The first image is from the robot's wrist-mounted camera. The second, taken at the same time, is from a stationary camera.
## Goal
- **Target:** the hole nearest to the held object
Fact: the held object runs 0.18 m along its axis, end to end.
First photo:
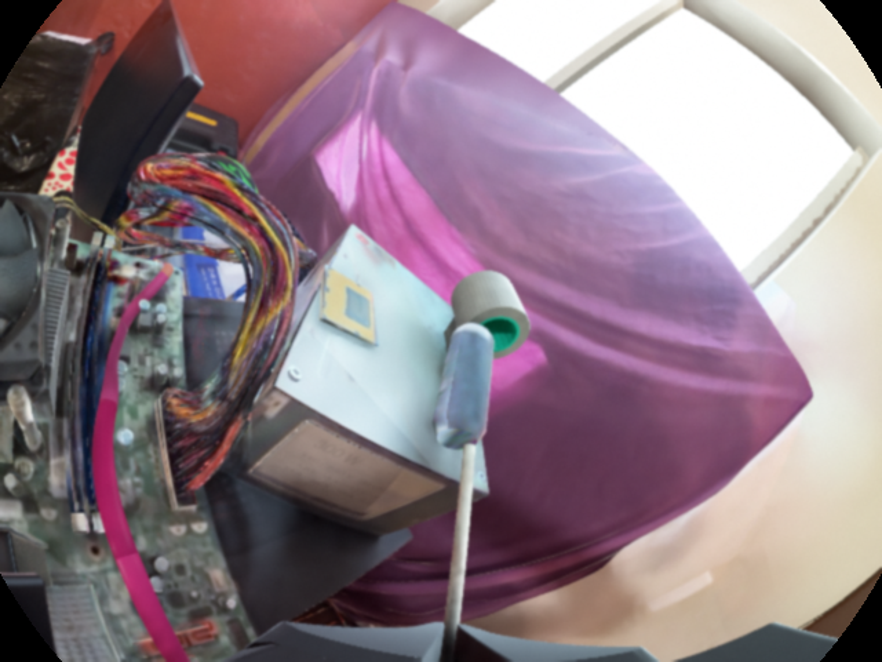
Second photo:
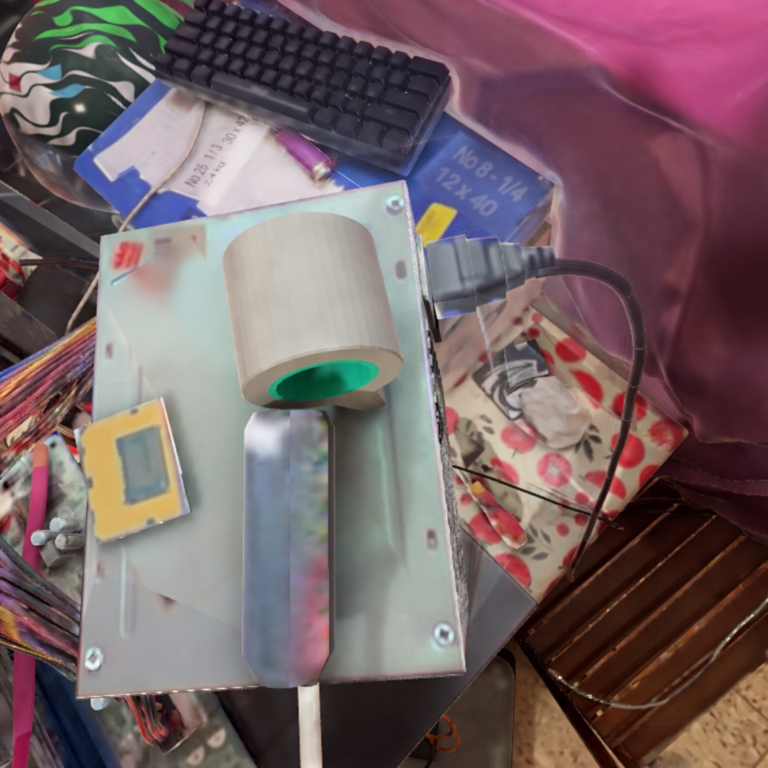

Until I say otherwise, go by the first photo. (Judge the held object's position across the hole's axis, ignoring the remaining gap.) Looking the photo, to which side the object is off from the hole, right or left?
Left
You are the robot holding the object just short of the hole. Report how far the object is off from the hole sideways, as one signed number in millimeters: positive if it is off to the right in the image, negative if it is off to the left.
-11.5 mm
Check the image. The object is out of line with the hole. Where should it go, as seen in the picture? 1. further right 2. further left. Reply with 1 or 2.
1
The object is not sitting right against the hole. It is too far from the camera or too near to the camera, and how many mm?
Too near to the camera, by 7.0 mm.
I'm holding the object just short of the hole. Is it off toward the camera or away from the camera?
It's off toward the camera.
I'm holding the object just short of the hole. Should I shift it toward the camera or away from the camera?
I should shift it away from the camera.
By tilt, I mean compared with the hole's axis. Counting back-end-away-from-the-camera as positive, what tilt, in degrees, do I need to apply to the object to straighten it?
7 degrees
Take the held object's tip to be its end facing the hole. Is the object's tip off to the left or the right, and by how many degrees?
The right, 14°
